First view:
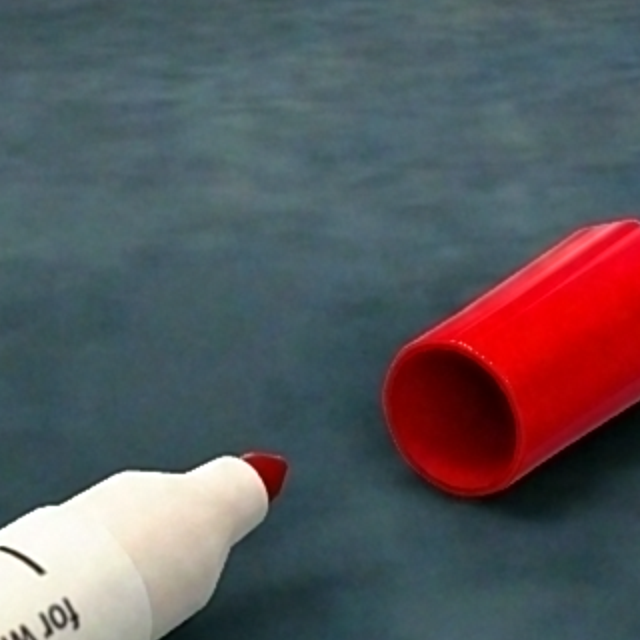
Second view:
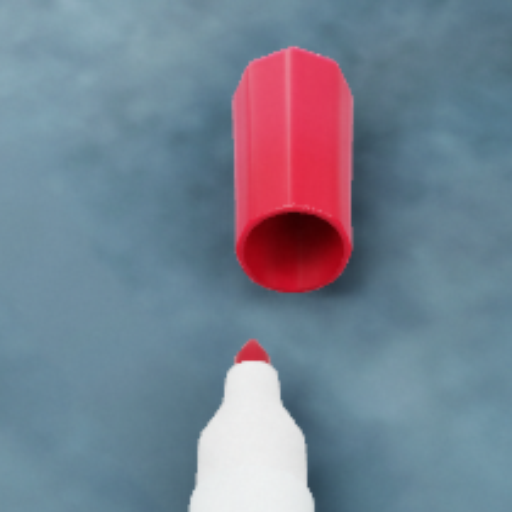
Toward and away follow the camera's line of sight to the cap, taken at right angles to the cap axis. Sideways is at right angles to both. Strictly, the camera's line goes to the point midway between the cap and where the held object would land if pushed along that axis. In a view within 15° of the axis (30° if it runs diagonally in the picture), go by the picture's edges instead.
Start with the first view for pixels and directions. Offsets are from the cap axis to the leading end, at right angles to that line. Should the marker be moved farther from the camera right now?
No
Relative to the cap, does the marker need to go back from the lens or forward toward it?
Forward toward the lens, 3 mm.
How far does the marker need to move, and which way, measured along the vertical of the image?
5 mm toward the bottom
